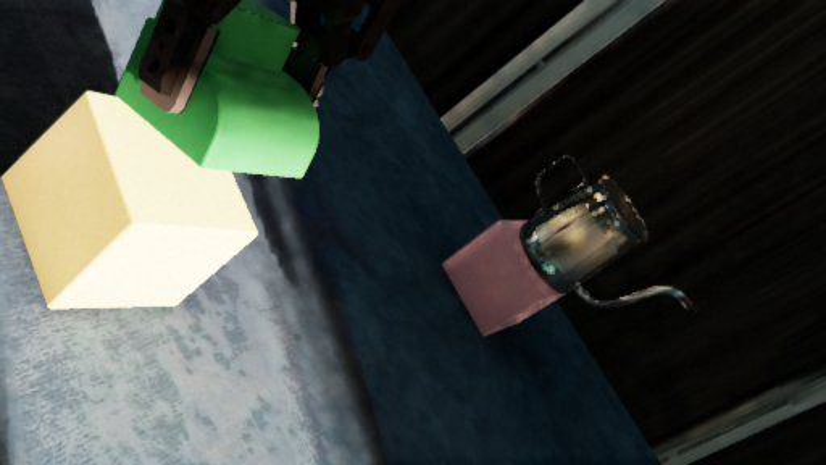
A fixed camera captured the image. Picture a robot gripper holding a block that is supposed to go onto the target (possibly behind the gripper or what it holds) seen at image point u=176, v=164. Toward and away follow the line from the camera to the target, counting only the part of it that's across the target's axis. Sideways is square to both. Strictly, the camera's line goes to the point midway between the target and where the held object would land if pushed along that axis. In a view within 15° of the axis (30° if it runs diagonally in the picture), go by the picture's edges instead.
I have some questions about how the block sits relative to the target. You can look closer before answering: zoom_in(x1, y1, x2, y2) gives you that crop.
zoom_in(20, 0, 440, 420)
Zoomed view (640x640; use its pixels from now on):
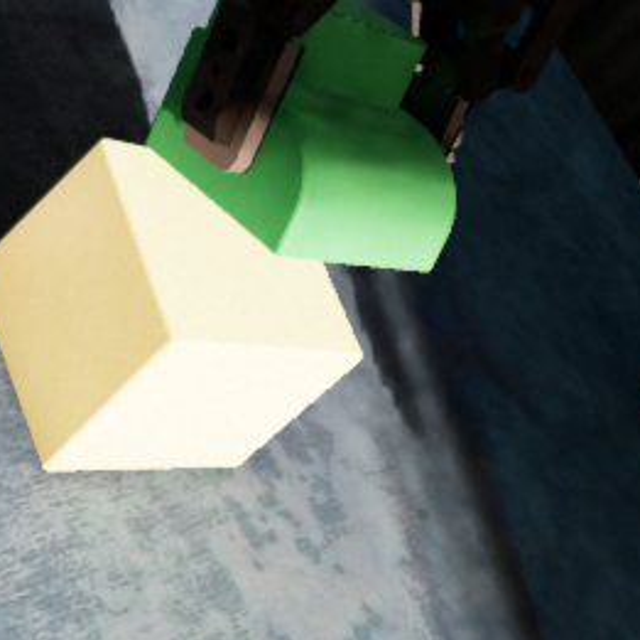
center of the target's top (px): (238, 251)
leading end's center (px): (292, 211)
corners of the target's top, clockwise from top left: (94, 132), (286, 174), (366, 357), (176, 347)
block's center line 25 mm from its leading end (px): (328, 134)
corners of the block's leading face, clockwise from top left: (132, 142), (304, 174), (436, 274), (276, 258)
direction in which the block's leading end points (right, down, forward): [-0.48, 0.84, 0.26]
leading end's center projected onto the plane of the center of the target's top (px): (240, 259)
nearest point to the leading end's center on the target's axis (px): (289, 203)

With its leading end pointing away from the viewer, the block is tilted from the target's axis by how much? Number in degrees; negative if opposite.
-15.9

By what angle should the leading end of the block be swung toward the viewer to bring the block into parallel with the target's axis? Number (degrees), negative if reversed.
-15.9

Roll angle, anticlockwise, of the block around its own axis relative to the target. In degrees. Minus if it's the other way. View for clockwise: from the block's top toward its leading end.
4.1

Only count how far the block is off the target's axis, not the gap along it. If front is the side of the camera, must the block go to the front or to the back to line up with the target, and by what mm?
To the back, 2.0 mm.

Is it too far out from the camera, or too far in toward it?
Too far in toward the camera, 2.0 mm.

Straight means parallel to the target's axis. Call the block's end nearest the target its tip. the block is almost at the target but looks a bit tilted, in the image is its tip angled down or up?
its tip is angled down.

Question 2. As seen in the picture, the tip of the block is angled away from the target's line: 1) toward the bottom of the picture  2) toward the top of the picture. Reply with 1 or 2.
1

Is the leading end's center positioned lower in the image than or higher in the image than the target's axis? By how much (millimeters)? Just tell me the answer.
lower, 2.3 mm

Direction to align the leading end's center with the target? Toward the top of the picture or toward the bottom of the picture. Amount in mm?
up, 2.3 mm
